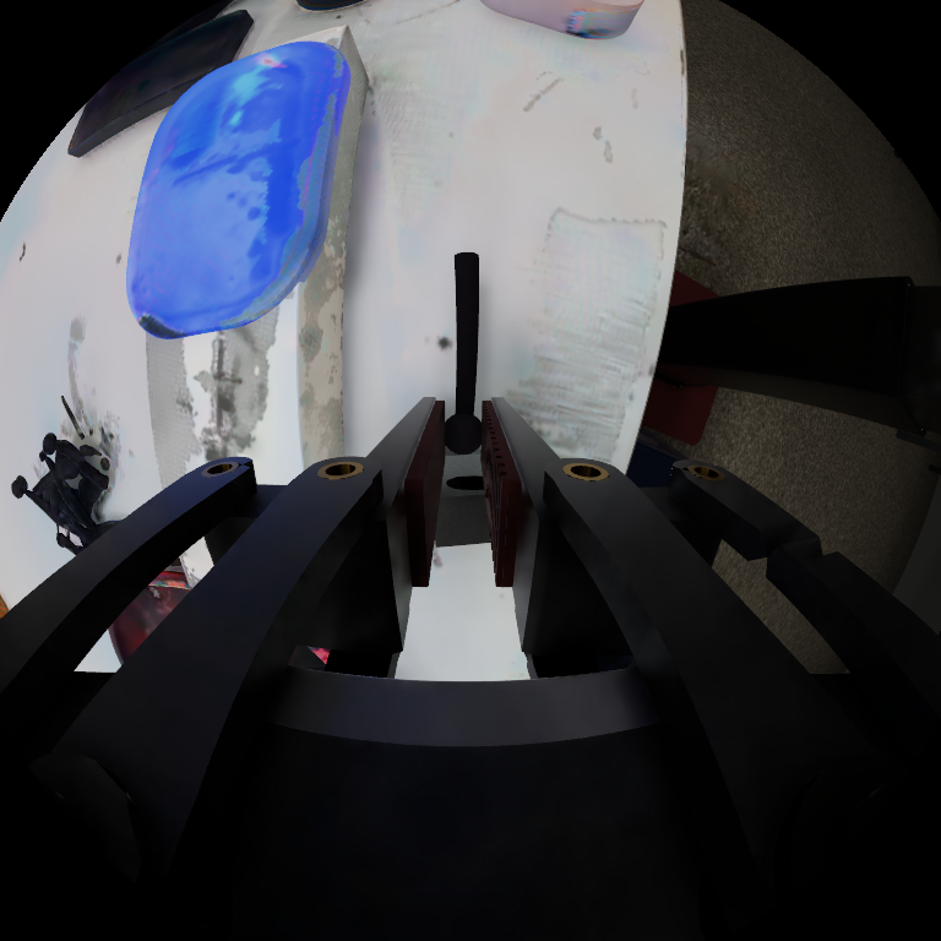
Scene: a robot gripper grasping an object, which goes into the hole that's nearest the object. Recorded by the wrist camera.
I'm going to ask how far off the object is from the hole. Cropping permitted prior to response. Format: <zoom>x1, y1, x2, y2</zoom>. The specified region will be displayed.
<zoom>310, 270, 570, 530</zoom>
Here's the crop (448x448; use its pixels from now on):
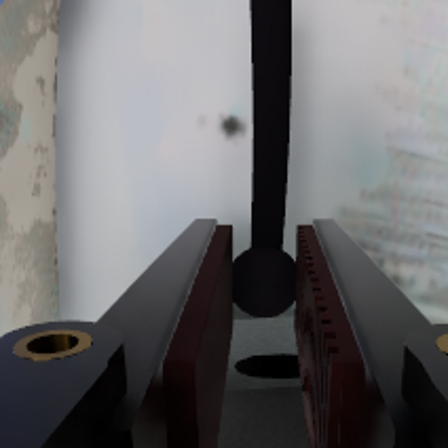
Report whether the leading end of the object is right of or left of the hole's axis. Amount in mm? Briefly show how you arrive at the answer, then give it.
Leading end at [264, 317], hole at [282, 365]
Gap along the axis ≈ 9.5 mm
Pushed straight in, it lands at [265, 363]
Its miss has a component of 17.3 px left
Scale that way ≈ 4.98 px/mm
Offset = 17.3 / 4.98 = 3.5 mm
=> 3.5 mm left
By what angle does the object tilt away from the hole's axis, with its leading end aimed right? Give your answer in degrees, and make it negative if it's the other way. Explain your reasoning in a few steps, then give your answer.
Leading end at [264, 317]
50 mm back along its center line: [265, 61]
If it were straight, that would be at [260, 62]
The difference has a component of 4.1 px right
At about 5.36 px/mm, that's 4.1 / 5.36 = 0.8 mm
Its tail end leans asin(0.8 / 50) = 1° that way, so its leading end points left
=> -1
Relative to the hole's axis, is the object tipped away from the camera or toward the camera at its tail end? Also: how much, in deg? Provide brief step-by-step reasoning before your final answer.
If it were straight, the object would be seen about 75° from end-on
It's seen about 75° from end-on
Its tail end leans 75 - 75 = 0°
=> 0°
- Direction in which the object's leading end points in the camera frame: [-0.01, 0.95, 0.31]
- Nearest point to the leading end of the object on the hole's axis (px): [282, 320]
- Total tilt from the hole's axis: 1°
